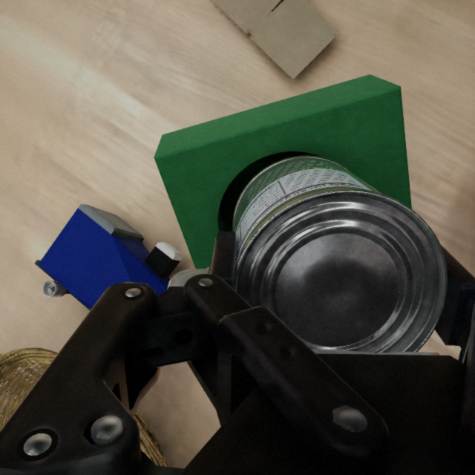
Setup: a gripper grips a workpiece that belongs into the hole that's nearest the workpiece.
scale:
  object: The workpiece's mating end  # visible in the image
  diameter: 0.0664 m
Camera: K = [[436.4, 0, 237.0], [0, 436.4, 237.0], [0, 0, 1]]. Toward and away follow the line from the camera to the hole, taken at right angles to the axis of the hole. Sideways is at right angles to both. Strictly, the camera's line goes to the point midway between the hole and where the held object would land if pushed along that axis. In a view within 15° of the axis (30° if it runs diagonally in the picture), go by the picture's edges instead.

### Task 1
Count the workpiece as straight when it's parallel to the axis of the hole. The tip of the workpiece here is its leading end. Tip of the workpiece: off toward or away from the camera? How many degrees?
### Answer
Away, 9°
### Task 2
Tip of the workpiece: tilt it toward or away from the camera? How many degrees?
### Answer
Toward, 9°
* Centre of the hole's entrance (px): (287, 219)
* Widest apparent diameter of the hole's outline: 141 px
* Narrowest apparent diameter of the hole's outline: 125 px
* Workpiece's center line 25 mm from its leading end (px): (311, 243)
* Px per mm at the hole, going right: 2.0
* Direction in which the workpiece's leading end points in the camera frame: [-0.01, -0.32, 0.95]
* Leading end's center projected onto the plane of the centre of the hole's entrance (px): (298, 216)
